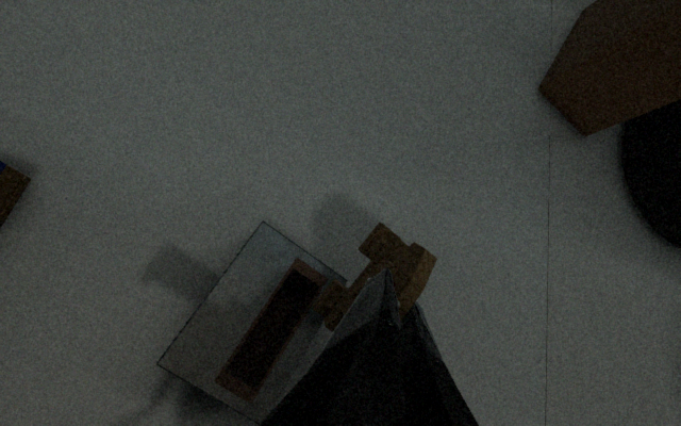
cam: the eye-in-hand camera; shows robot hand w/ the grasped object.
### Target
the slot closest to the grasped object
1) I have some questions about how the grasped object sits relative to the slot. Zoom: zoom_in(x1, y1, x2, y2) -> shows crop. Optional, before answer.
zoom_in(80, 36, 470, 426)
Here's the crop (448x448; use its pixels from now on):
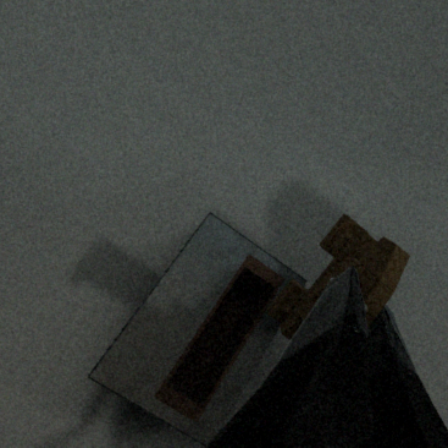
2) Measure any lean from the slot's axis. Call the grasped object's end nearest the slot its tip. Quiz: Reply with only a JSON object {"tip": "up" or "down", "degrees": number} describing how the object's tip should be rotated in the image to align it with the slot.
{"tip": "down", "degrees": 23}
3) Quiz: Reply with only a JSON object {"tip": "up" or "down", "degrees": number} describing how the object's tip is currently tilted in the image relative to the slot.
{"tip": "up", "degrees": 23}
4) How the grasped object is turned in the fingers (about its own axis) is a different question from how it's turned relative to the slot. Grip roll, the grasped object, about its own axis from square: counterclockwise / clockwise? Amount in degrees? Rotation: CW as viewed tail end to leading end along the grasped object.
1 degree clockwise
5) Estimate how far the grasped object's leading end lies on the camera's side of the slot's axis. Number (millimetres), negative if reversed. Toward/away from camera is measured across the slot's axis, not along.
-26.9
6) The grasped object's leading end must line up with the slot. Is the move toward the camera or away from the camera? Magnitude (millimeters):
26.9 mm toward
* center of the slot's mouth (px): [224, 333]
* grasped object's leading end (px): [316, 269]
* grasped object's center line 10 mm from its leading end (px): [323, 279]
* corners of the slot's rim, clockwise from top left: [245, 266], [275, 287], [201, 406], [166, 385]
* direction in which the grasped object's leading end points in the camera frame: [-0.22, -0.19, 0.96]
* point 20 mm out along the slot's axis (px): [234, 339]
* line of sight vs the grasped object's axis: 26 degrees
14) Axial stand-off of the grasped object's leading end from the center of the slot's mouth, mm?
Unclear when looking along the axis: probably 11 to 29 mm. A look from the side would help.
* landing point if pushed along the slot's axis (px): [299, 270]
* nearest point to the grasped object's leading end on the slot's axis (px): [233, 339]
